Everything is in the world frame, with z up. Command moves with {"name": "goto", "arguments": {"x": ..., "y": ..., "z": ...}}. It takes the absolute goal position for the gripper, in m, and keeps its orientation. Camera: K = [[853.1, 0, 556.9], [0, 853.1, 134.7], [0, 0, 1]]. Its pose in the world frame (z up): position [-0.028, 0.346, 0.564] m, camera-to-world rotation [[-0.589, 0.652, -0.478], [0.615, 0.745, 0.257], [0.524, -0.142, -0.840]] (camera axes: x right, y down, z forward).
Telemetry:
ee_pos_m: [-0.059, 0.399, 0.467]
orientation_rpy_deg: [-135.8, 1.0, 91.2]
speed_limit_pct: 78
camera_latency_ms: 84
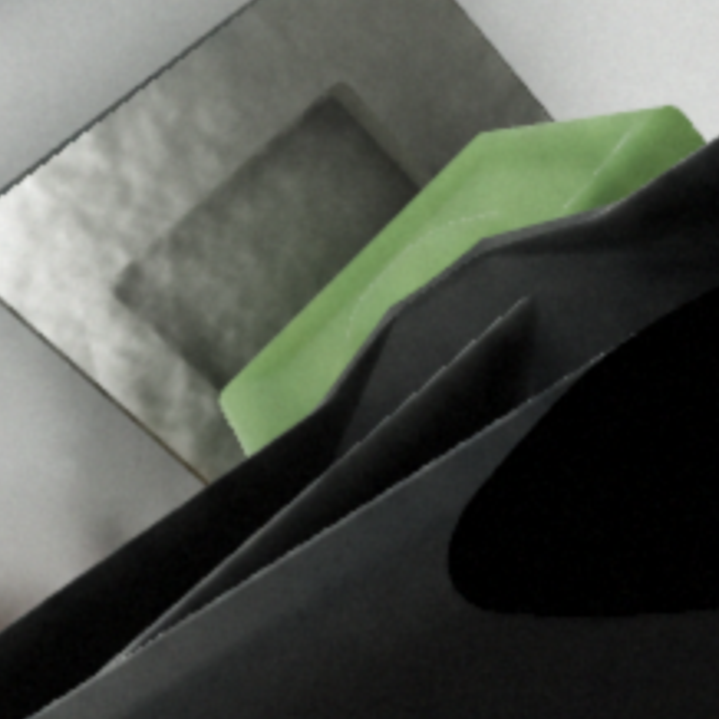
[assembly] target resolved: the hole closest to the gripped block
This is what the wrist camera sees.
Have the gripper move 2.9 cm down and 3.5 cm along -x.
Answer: {"name": "goto", "arguments": {"x": -0.094, "y": 0.399, "z": 0.438}}
